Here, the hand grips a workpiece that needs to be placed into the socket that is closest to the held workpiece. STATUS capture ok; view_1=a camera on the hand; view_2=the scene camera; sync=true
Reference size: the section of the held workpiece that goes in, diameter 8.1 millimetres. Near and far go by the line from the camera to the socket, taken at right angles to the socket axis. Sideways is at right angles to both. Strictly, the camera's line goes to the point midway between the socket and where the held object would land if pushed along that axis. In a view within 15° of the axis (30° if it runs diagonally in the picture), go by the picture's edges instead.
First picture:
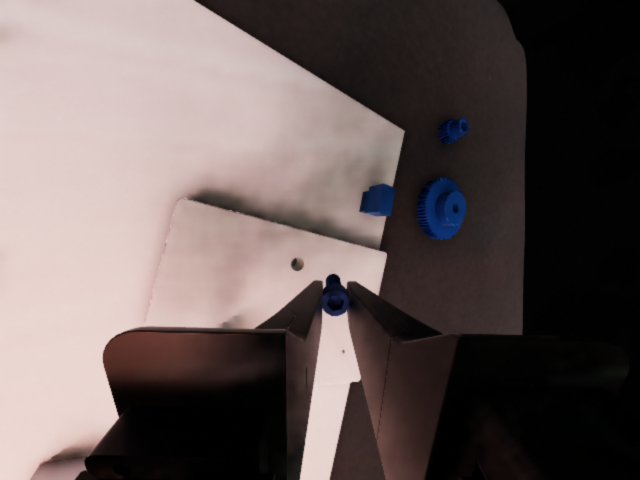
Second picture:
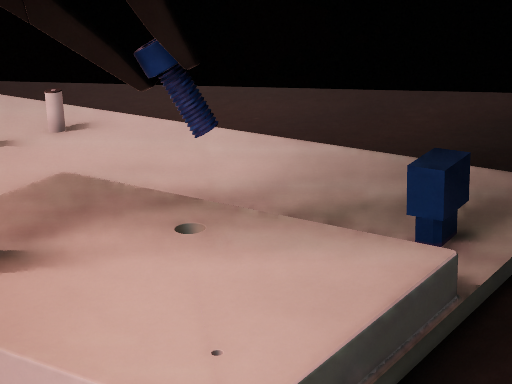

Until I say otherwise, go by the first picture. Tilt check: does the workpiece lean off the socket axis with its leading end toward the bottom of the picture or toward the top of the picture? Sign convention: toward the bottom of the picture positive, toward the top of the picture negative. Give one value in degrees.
-18

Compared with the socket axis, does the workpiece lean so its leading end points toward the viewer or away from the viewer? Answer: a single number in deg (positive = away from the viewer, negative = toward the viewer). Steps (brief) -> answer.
Leading end at [333, 280]
20 mm back along its center line: [334, 295]
If it were straight, that would be at [353, 289]
The difference has a component of 12.5 px toward the viewer
At about 1.72 px/mm, that's 12.5 / 1.72 = 7.3 mm
Its tail end leans asin(7.3 / 20) = 21° that way, so its leading end points away from the viewer
Answer: 21

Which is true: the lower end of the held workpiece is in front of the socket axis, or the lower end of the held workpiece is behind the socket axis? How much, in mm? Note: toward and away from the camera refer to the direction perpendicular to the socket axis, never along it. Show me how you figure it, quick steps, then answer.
The first picture: leading end at [333, 280], socket at [297, 264]
The second picture: leading end at [206, 130], socket at [190, 228]
Let g be the gap along the axis, d the offset away from the first picture's camera, and s the offset downward in the first picture
s ≈ 0.6 mm
In the first picture it looks 21.7 mm out along the axis: 0.39 g + 0.92 d = 21.7
In the second picture it looks 26.7 mm out along the axis: 0.93 g - 0.27 d - 0.23 s = 26.7
Solving: g = 31.8 mm, d = 10.1 mm
Answer: Behind, 10.1 mm
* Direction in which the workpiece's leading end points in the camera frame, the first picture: [0.02, -0.18, 0.98]
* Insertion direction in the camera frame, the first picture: [-0.44, -0.05, 0.89]
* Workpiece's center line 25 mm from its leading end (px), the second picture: [159, 51]
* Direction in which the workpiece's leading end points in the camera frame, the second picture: [0.50, 0.83, 0.24]
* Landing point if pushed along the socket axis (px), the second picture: [212, 237]
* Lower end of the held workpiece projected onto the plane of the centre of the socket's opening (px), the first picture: [310, 270]
